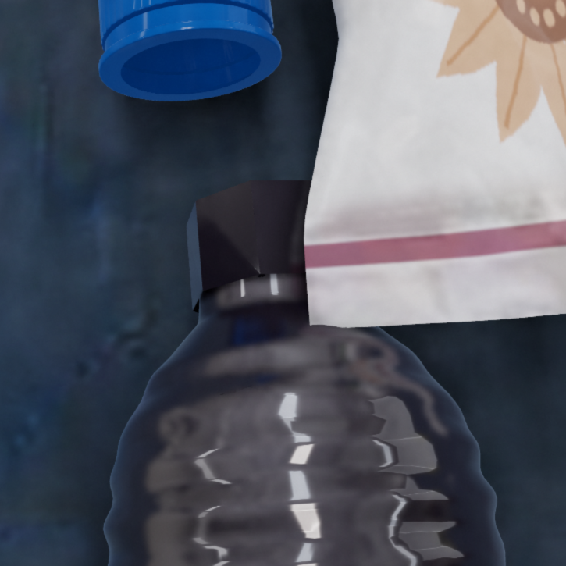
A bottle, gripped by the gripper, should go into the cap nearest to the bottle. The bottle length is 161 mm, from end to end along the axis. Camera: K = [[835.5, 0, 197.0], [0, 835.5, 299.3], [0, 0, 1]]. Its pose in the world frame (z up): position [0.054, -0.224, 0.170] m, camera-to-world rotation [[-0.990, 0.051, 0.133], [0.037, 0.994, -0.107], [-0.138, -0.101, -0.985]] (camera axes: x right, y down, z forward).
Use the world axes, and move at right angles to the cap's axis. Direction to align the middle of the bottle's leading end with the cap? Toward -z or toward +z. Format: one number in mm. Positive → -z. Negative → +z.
8
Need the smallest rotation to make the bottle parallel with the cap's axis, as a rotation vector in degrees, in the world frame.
[-11, -1, 0]
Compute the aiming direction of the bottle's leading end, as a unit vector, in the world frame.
[0.06, -0.98, -0.19]
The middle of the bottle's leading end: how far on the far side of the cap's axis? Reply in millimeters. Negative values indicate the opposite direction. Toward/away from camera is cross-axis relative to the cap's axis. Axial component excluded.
-9
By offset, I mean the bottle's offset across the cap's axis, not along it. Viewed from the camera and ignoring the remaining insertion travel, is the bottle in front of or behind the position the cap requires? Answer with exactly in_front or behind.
in_front
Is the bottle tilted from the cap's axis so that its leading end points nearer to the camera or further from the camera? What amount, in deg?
11 deg further
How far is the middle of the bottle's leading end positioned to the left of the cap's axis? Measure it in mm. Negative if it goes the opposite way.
-10
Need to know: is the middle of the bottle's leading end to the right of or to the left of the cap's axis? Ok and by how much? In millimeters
10 mm right
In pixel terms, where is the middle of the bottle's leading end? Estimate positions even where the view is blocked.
[264, 213]
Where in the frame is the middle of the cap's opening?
[190, 68]
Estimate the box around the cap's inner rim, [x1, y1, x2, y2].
[120, 38, 259, 94]
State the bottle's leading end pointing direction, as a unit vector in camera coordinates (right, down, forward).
[-0.07, -0.95, 0.30]
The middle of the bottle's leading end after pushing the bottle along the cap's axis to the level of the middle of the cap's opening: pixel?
[245, 40]
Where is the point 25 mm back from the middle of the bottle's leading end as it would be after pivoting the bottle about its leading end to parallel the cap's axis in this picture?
[280, 366]
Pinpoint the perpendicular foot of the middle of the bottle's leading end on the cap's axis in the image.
[206, 230]
